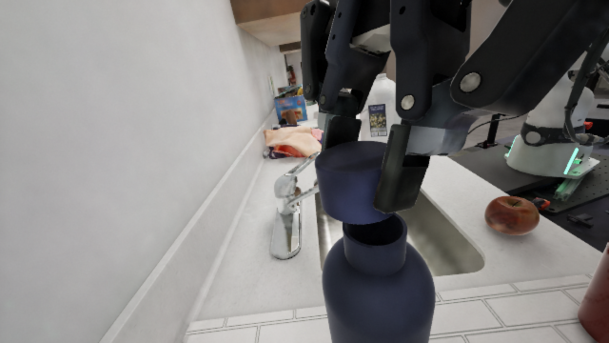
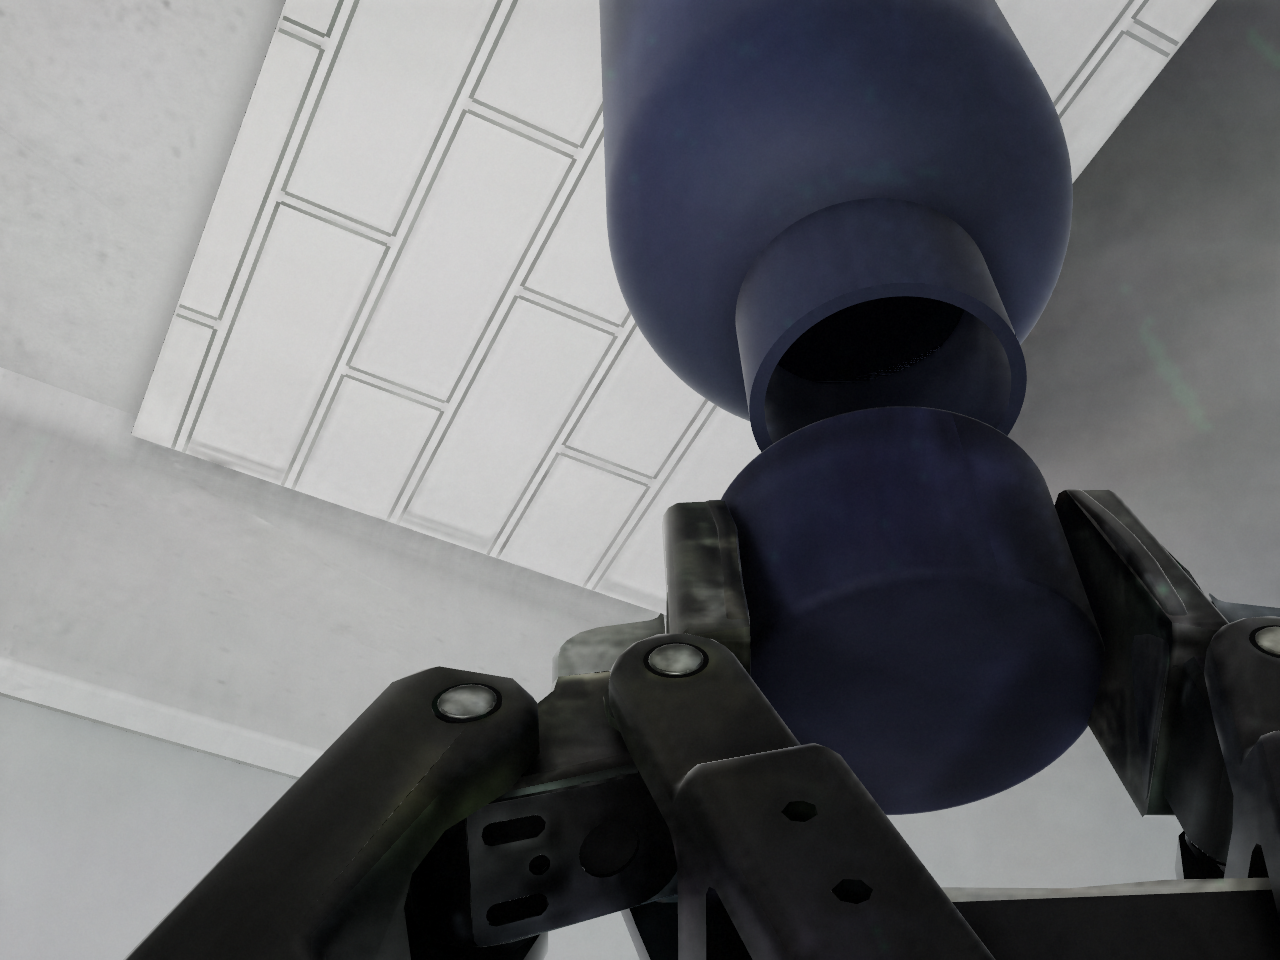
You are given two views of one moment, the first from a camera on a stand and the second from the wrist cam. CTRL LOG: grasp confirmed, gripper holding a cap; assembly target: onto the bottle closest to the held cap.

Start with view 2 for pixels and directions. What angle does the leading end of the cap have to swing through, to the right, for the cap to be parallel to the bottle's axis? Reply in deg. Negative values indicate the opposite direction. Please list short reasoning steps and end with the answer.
Leading end at (877, 534)
20 mm back along its center line: (903, 656)
If it were straight, that would be at (906, 654)
The difference has a component of 3.4 px to the left
At about 8.89 px/mm, that's 3.4 / 8.89 = 0.4 mm
Its rear end leans asin(0.4 / 20) = 1° that way, so its leading end points to the right
Answer: -1
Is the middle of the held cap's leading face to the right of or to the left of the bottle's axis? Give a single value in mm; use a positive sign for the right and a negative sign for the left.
-5.5
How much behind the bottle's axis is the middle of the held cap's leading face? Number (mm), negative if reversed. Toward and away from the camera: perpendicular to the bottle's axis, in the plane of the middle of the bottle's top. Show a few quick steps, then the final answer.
View 2: leading end at (877, 534), bottle at (887, 400)
View 1: leading end at (359, 199), bottle at (373, 224)
Let g be the gap along the axis, d the offset away from view 2's camera, and s the offset to the right in view 2
s ≈ -5.5 mm
In view 2 it looks 15.8 mm out along the axis: 0.63 g + 0.78 d + 0.02 s = 15.8
In view 1 it looks 13.2 mm out along the axis: 0.76 g - 0.57 d - 0.31 s = 13.2
Solving: g = 18.9 mm, d = 5.1 mm
Answer: 5.1
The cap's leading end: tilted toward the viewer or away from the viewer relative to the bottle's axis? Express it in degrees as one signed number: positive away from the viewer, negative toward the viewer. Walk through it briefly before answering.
If it were straight, the cap would be seen about 44° from end-on
It's seen about 45° from end-on
Its rear end leans 45 - 44 = 1° away from the viewer, so its leading end points toward the viewer
Answer: -1
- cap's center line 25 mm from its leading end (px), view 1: (356, 158)
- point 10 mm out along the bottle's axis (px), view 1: (373, 211)
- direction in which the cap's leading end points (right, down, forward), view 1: [0.18, 0.89, 0.43]
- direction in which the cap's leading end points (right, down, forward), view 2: [-0.02, -0.67, 0.75]
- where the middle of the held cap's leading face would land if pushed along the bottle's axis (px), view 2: (854, 439)
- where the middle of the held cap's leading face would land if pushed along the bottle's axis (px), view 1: (360, 226)
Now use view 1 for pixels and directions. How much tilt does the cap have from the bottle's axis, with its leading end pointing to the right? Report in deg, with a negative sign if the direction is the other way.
1
